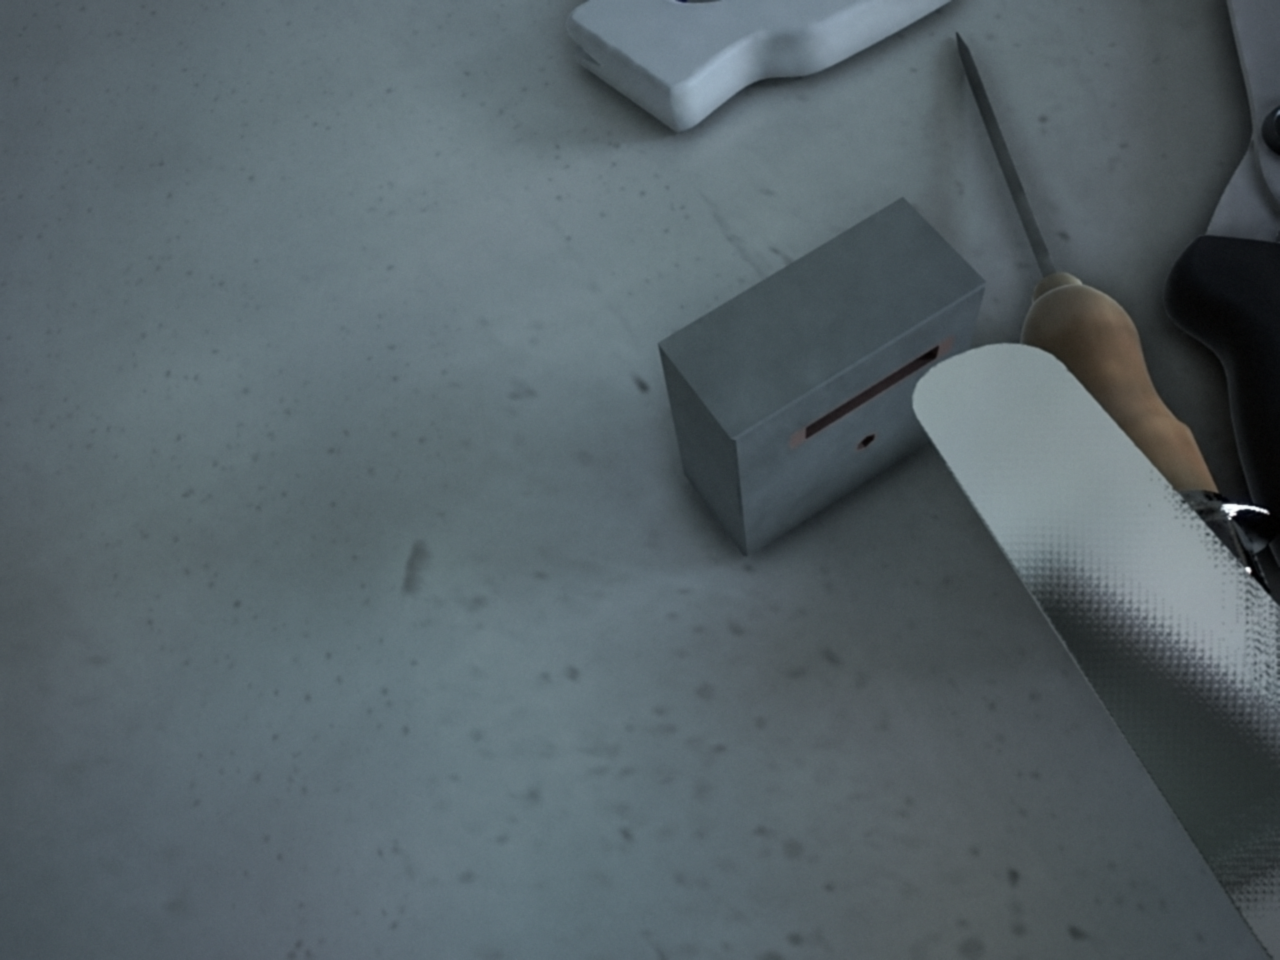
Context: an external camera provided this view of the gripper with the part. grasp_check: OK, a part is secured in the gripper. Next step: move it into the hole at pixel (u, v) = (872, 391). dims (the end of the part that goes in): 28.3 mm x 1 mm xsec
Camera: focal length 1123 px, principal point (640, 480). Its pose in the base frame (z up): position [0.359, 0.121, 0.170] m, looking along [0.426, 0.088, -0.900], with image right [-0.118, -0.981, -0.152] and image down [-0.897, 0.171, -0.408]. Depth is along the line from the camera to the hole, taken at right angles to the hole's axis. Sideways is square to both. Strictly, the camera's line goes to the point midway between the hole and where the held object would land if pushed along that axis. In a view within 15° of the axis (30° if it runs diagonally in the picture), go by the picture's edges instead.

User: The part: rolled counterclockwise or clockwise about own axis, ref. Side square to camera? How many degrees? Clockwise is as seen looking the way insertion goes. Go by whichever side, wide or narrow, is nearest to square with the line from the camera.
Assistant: Clockwise, 23 degrees

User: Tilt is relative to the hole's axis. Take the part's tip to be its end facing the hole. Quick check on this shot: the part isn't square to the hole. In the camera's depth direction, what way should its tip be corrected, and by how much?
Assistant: Toward the camera, 24°

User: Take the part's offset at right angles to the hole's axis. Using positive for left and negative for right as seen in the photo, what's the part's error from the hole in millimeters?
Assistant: -17 mm

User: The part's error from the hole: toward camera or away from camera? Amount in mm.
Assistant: Toward camera, 5 mm.

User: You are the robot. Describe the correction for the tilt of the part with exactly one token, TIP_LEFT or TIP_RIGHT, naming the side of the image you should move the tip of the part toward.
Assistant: TIP_LEFT

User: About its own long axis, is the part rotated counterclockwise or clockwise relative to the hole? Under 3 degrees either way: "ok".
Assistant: ok

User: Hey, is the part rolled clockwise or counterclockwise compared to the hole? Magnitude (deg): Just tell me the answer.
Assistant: Counterclockwise, 1 degree

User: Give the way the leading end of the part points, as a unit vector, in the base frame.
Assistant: [0.92, 0.19, -0.35]

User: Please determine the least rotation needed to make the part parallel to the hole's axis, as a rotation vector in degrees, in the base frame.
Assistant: [9, -19, 13]

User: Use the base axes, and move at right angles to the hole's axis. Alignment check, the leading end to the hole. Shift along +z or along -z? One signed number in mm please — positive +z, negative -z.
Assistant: -11

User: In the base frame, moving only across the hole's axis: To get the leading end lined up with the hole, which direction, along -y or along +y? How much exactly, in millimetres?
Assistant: +y, 13 mm

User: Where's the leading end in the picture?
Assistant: (960, 355)

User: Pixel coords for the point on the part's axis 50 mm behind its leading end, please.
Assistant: (1101, 535)

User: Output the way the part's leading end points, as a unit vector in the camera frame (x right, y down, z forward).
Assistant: [-0.24, -0.65, 0.72]

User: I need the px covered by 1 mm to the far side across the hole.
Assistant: 1.8

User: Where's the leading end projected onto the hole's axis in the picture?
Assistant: (896, 419)

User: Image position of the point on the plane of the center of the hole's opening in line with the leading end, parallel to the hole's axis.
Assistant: (934, 327)

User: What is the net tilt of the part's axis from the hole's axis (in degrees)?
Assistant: 24 degrees
